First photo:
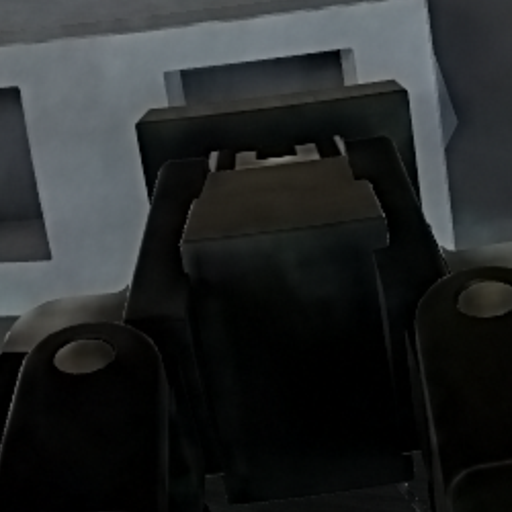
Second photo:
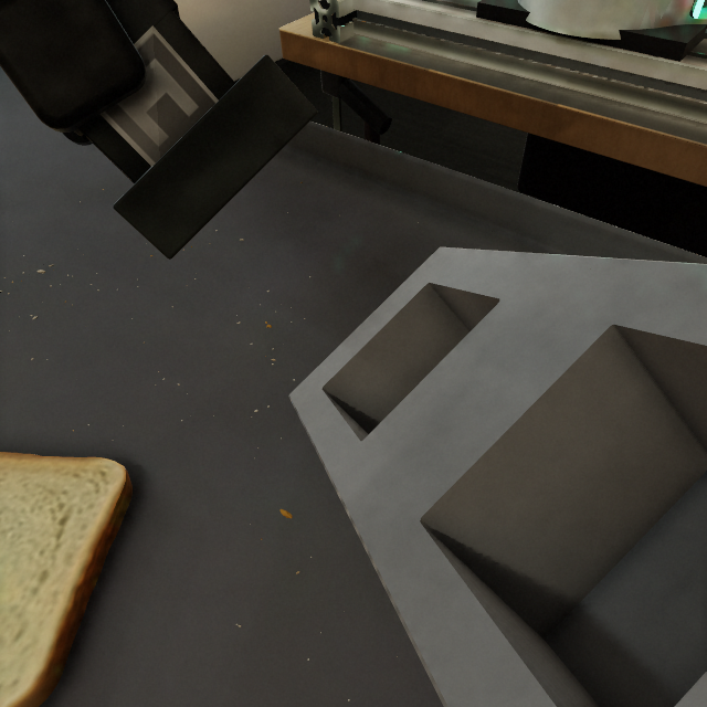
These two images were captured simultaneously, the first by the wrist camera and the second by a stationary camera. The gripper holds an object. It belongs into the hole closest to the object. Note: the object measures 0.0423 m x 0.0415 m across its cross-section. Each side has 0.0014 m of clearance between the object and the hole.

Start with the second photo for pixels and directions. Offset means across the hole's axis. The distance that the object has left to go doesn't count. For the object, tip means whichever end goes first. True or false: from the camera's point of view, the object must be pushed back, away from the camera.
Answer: False
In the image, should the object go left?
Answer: No
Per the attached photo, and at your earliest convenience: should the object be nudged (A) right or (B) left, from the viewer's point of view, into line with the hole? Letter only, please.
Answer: A
